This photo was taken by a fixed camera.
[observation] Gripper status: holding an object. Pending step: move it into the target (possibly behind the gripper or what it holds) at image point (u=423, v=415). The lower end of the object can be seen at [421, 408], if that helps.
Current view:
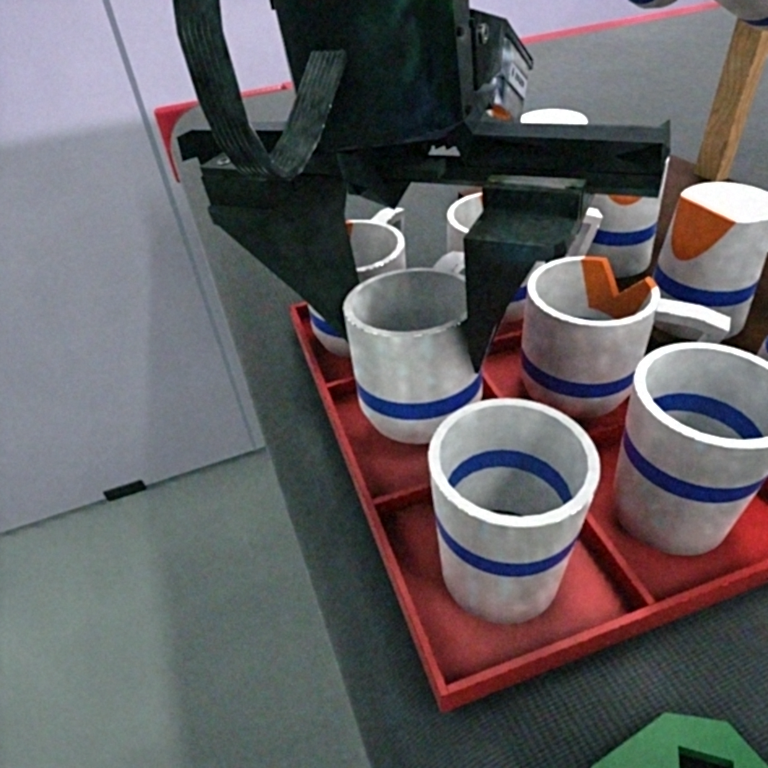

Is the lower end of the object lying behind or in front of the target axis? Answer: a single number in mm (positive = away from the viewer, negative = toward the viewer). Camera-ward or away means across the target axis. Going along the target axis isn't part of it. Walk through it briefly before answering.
Bottom at [421, 408], target at [423, 415]
Gap along the axis ≈ 5.4 mm
Pushed straight in, it lands at [421, 416]
Its miss has a component of 1.5 px toward the viewer
Scale that way ≈ 1.5 px/mm
Offset = 1.5 / 1.5 = 1.0 mm
Answer: -1.0

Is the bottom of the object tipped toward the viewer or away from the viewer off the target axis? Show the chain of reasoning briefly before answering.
If it were straight, the object would be seen about 46° from end-on
It's seen about 50° from end-on
Its back end leans 50 - 46 = 4° away from the viewer, so its bottom points toward the viewer
Answer: toward

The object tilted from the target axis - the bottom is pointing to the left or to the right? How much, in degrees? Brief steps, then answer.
Bottom at [421, 408]
50 mm back along its center line: [413, 315]
If it were straight, that would be at [417, 321]
The difference has a component of 4.4 px to the left
At about 2.43 px/mm, that's 4.4 / 2.43 = 1.8 mm
Its back end leans asin(1.8 / 50) = 2° that way, so its bottom points to the right
Answer: right, 2°

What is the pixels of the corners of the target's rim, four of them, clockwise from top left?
[326, 386], [463, 349], [534, 447], [371, 499]

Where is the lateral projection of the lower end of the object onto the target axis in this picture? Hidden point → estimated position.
[422, 406]
